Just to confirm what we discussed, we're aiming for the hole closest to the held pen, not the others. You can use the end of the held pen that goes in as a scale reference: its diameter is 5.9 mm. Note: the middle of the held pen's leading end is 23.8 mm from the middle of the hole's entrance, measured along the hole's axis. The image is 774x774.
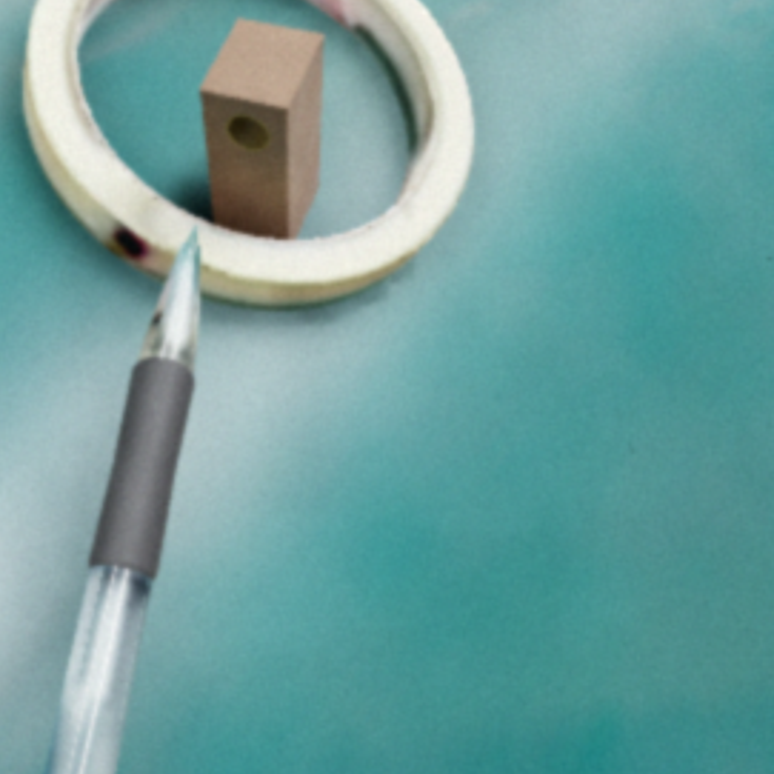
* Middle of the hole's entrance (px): (248, 133)
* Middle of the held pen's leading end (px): (195, 226)
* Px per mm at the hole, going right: 5.8
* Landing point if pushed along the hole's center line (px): (249, 122)
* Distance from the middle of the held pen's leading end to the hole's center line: 2.6 mm
